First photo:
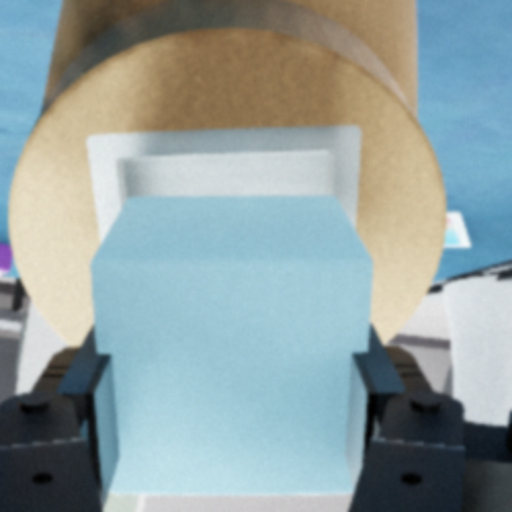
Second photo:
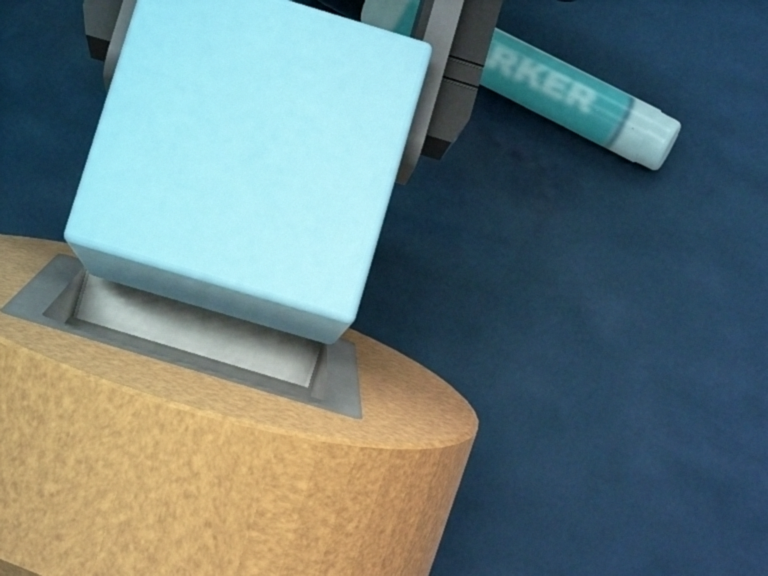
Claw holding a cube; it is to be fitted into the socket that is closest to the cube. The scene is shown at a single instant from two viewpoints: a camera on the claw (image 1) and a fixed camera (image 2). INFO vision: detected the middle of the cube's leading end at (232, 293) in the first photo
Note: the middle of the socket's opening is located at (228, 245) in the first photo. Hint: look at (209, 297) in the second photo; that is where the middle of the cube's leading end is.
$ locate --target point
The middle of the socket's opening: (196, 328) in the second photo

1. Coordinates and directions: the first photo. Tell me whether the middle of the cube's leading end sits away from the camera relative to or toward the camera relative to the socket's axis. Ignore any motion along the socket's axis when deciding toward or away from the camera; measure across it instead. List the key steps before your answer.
The first photo: leading end at (232, 293), socket at (228, 245)
The second photo: leading end at (209, 297), socket at (196, 328)
Let g be the gap along the axis, d the offset away from the first photo's camera, and s the offset to the right in the first photo
s ≈ 0.8 mm
In the first photo it looks 11.9 mm out along the axis: 0.55 g + 0.84 d = 11.9
In the second photo it looks 6.0 mm out along the axis: 0.98 g - 0.21 d - 0.01 s = 6.0
Solving: g = 8.0 mm, d = 8.9 mm
Answer: Away
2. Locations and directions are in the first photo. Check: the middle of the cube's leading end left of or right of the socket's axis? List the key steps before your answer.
Leading end at (232, 293), socket at (228, 245)
Gap along the axis ≈ 8.1 mm
Pushed straight in, it lands at (232, 274)
Its miss has a component of 3.4 px right
Scale that way ≈ 3.99 px/mm
Offset = 3.4 / 3.99 = 0.9 mm
Answer: Right
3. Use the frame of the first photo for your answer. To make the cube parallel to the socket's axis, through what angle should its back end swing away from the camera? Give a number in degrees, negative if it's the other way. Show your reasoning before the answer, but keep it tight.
If it were straight, the cube would be seen about 37° from end-on
It's seen about 20° from end-on
Its back end leans 37 - 20 = 17° toward the camera, so its leading end points away from the camera
Answer: 17
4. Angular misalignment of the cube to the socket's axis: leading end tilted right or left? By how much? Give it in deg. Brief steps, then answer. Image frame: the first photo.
Leading end at (232, 293)
30 mm back along its center line: (232, 344)
If it were straight, that would be at (234, 378)
The difference has a component of 1.7 px left
At about 4.74 px/mm, that's 1.7 / 4.74 = 0.4 mm
Its back end leans asin(0.4 / 30) = 1° that way, so its leading end points right
Answer: 1 degree right
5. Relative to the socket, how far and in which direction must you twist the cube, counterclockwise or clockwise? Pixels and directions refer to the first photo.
Twist it 2° counterclockwise.
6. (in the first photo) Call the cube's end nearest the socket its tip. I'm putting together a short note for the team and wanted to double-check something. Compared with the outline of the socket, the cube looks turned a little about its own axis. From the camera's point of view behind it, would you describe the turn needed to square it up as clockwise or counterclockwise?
Counterclockwise
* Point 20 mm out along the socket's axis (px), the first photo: (229, 294)
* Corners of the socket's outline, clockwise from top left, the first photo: (115, 157), (334, 150), (325, 321), (136, 327)
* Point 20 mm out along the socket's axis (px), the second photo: (227, 227)
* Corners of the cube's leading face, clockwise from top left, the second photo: (60, 239), (353, 325), (333, 346), (87, 274)
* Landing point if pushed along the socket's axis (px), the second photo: (196, 339)
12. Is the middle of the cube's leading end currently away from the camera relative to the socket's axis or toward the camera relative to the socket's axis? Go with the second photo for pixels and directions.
Toward
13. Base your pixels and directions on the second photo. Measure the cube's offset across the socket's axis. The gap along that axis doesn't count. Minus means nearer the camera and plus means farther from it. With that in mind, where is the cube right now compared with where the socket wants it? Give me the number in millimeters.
-8.9 mm
